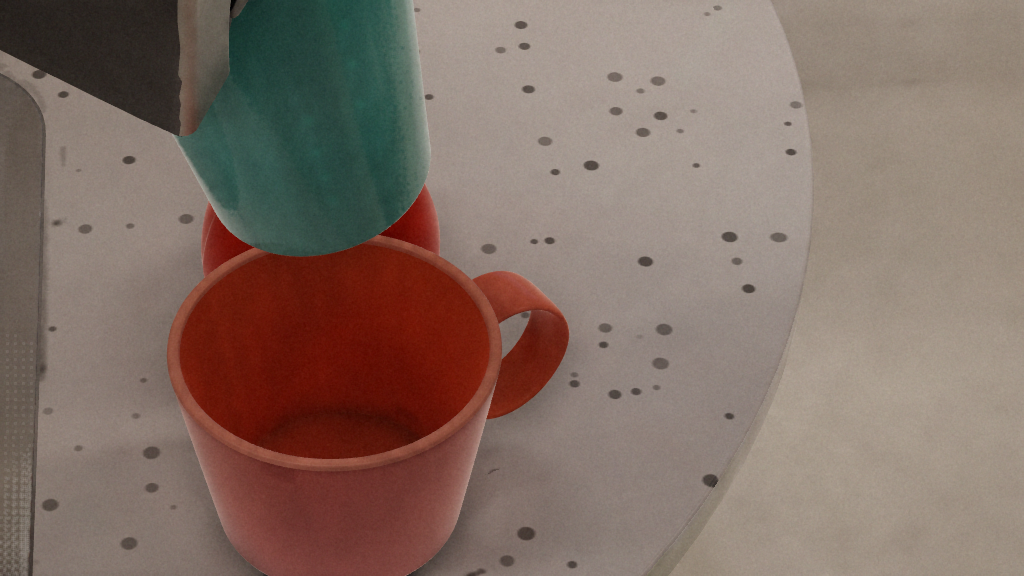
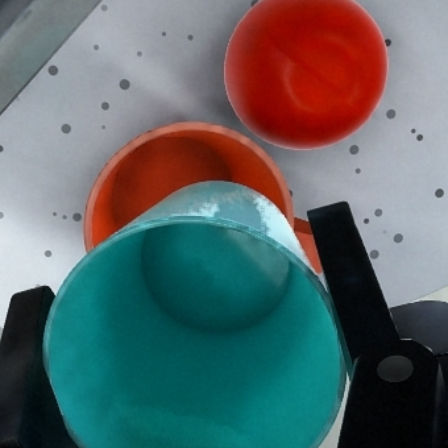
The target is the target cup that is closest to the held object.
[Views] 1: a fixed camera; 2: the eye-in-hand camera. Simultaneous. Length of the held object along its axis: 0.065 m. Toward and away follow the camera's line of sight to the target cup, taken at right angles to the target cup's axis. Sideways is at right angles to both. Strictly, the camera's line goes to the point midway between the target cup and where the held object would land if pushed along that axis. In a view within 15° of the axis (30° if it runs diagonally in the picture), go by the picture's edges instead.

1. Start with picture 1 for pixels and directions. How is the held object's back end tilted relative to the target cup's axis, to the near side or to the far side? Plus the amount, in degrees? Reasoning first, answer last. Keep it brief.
Leading end at (320, 171)
30 mm back along its center line: (281, 47)
If it were straight, that would be at (315, 25)
The difference has a component of 16.8 px to the near side
At about 3.97 px/mm, that's 16.8 / 3.97 = 4.2 mm
Its back end leans asin(4.2 / 30) = 8° that way, so its leading end points to the far side
=> 8° to the near side

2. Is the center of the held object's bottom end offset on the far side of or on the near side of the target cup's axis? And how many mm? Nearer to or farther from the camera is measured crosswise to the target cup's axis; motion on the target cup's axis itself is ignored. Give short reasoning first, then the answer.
Picture 1: leading end at (320, 171), target cup at (334, 342)
Picture 2: leading end at (216, 258), target cup at (190, 229)
Let g be the gap along the axis, d the offset away from picture 1's camera, and s the offset to the right in picture 1
s ≈ -1.4 mm
In picture 1 it looks 28.2 mm out along the axis: 0.71 g + 0.71 d = 28.2
In picture 2 it looks 1.9 mm across the axis (right is positive): 0.96 d + 0.28 s = 1.9
Solving: g = 37.3 mm, d = 2.4 mm
=> 2.4 mm to the far side

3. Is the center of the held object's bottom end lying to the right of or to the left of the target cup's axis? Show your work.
Leading end at (320, 171), target cup at (334, 342)
Gap along the axis ≈ 37.5 mm
Pushed straight in, it lands at (326, 333)
Its miss has a component of 8.0 px left
Scale that way ≈ 5.75 px/mm
Offset = 8.0 / 5.75 = 1.4 mm
=> left
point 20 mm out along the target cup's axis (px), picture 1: (332, 258)
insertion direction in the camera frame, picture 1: [-0.03, 0.72, 0.69]
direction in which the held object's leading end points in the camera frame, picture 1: [0.14, 0.60, 0.79]
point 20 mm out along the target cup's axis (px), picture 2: (202, 249)
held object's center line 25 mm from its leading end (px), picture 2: (210, 290)
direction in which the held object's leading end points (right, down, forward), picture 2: [0.09, -0.25, 0.96]
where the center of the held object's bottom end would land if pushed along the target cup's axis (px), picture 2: (193, 219)

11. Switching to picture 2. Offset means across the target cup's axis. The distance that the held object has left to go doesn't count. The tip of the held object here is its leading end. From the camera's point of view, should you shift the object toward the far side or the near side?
The far side

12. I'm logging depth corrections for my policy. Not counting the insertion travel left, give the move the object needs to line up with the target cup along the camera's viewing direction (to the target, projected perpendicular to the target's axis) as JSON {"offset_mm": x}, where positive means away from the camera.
{"offset_mm": 2.0}
